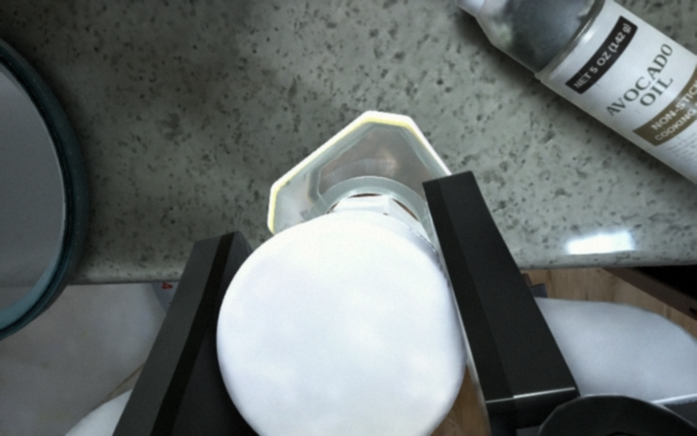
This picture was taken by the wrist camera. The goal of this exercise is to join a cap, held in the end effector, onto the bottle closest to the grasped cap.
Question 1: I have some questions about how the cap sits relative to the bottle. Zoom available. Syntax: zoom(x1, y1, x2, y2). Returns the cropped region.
zoom(220, 86, 570, 436)
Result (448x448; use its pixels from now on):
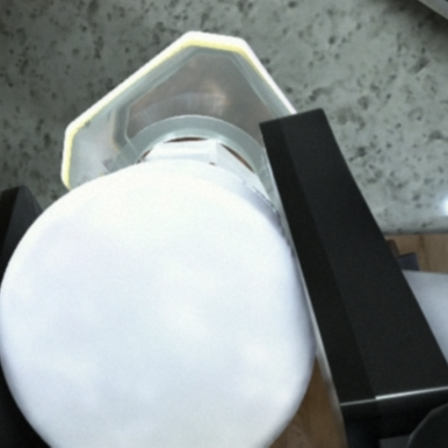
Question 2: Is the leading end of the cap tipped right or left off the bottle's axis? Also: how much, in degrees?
right, 4 deg
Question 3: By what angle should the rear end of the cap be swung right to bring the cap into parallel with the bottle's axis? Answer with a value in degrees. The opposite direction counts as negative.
4
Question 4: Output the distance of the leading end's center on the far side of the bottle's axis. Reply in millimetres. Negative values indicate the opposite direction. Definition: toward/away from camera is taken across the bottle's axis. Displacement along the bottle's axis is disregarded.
2.9
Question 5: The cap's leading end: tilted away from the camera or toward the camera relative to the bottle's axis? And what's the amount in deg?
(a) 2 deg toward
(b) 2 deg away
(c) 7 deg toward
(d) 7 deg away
d
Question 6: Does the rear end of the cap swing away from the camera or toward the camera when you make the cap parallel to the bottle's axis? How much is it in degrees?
away, 7 deg
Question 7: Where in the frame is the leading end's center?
(176, 278)
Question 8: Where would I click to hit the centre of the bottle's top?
(186, 237)
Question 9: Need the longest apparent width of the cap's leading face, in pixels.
243 px
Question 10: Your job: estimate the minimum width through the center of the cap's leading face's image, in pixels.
234 px
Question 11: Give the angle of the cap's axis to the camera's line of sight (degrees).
15 deg
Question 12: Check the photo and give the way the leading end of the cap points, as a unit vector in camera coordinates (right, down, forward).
[0.14, -0.03, 0.99]
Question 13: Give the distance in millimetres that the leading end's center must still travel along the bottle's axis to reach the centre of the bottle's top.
9.0 mm
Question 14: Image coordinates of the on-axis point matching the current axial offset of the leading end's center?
(183, 258)
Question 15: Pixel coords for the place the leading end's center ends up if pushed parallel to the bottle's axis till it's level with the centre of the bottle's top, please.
(180, 256)
